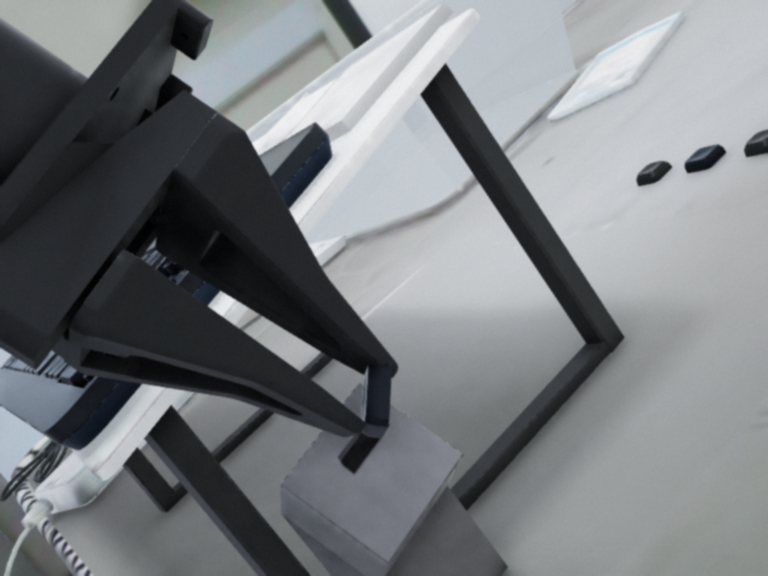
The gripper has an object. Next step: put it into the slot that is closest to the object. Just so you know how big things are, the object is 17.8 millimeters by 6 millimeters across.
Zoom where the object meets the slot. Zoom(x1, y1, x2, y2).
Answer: zoom(260, 350, 430, 520)
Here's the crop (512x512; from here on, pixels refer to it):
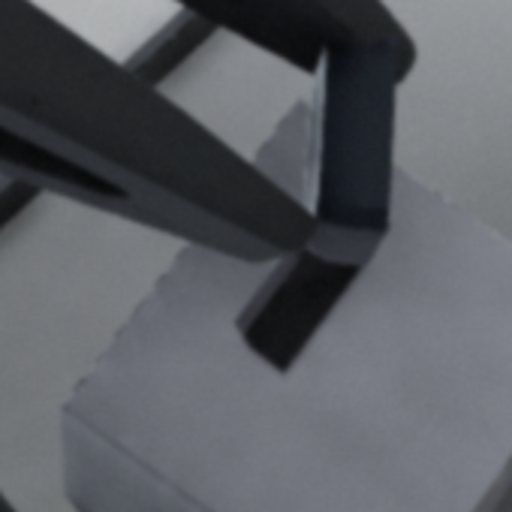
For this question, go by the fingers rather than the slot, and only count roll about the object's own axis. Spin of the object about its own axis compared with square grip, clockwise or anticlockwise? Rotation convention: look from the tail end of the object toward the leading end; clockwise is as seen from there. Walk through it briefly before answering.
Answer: Across its leading end, its midline runs from (304, 169) to (369, 174)
Square in the fingers, that would run from (308, 155) to (365, 188)
So it's rolled about 27° anticlockwise
Final answer: anticlockwise
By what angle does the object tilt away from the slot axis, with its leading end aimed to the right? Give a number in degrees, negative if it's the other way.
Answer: -3
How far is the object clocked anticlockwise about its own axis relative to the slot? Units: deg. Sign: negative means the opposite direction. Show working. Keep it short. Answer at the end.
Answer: Across its leading end, its midline runs from (304, 169) to (369, 174)
Matched to the slot, that would run from (310, 152) to (363, 191)
So it's rolled about 32° anticlockwise
Final answer: 32
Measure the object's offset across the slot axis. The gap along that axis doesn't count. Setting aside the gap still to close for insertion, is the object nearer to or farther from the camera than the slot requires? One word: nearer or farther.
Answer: farther
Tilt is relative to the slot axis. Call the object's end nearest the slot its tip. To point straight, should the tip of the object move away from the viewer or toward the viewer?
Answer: toward
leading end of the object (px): (337, 171)
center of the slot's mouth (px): (310, 278)
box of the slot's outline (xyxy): [239, 198, 390, 373]
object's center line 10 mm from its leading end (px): (348, 146)
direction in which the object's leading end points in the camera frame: [-0.11, 0.34, 0.93]
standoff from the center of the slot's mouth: 26.9 mm
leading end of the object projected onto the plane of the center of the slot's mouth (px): (317, 262)
